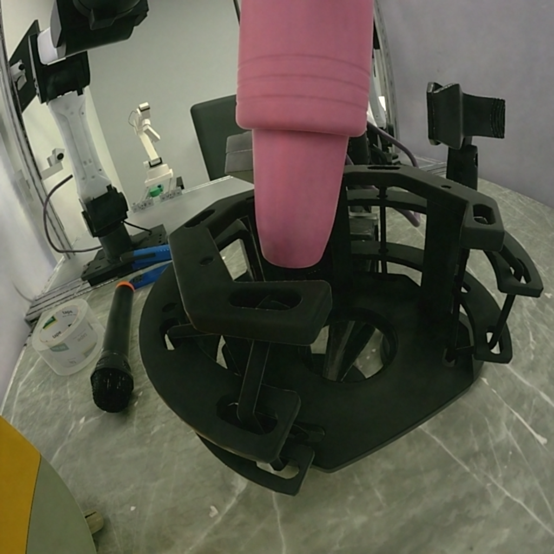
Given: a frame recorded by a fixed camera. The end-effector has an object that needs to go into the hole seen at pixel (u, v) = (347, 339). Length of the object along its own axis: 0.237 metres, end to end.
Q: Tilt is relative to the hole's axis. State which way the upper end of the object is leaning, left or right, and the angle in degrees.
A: Right, 14 degrees
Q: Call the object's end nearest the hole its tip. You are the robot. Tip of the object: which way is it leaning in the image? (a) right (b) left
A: b
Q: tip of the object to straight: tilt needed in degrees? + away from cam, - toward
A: +8°
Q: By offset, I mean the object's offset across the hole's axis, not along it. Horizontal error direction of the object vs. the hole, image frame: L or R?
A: L
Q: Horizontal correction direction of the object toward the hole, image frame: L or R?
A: R
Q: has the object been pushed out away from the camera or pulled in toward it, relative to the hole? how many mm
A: pushed out away from the camera, 8.3 mm
